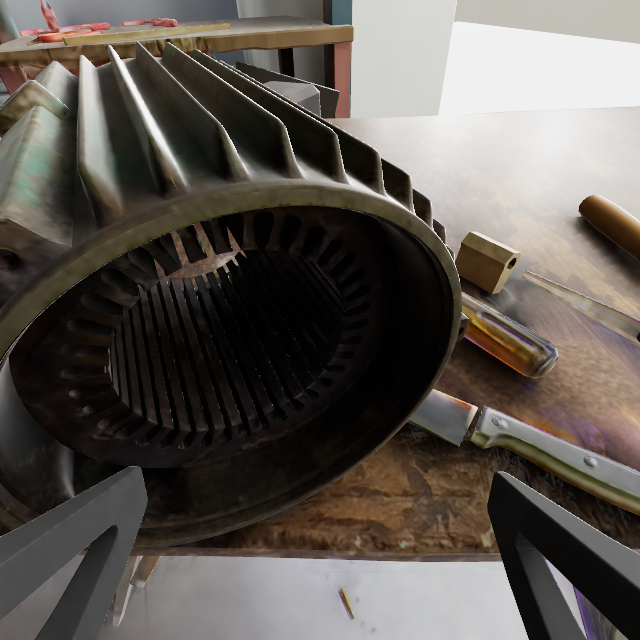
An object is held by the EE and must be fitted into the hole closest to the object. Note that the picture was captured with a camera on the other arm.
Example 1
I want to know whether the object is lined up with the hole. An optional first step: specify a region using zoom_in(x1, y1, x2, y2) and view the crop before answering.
zoom_in(480, 210, 590, 320)
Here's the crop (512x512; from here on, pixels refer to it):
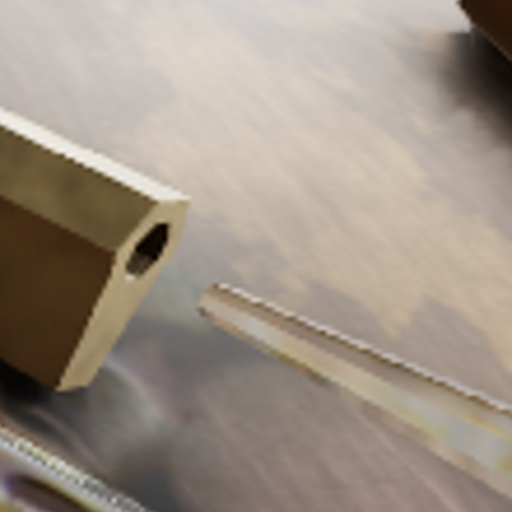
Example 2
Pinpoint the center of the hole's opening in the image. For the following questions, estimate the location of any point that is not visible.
(147, 251)
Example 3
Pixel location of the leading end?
(211, 299)
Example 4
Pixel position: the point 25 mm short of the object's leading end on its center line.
(343, 365)
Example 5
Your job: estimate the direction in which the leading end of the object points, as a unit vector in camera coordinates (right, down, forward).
[-0.38, -0.51, 0.77]
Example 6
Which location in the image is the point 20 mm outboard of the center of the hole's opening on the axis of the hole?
(253, 304)
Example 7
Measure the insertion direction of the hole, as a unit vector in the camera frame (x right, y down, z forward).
[-0.56, -0.54, 0.63]
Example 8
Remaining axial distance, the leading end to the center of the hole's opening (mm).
16.9 mm
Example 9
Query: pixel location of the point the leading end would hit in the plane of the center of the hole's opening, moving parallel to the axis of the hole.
(121, 253)
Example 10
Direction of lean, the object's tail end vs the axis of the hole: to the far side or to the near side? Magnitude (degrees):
13° to the near side
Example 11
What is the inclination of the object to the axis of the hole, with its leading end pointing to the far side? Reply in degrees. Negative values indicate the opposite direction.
13
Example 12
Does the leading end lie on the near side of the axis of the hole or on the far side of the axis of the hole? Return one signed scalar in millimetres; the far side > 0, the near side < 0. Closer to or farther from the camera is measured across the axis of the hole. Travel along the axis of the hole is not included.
-9.1
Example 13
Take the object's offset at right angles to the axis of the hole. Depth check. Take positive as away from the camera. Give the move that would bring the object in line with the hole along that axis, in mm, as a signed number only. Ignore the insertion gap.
+9.1
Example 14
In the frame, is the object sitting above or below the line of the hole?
Below
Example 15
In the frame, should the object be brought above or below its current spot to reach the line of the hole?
Above
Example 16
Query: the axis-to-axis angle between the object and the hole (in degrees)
13
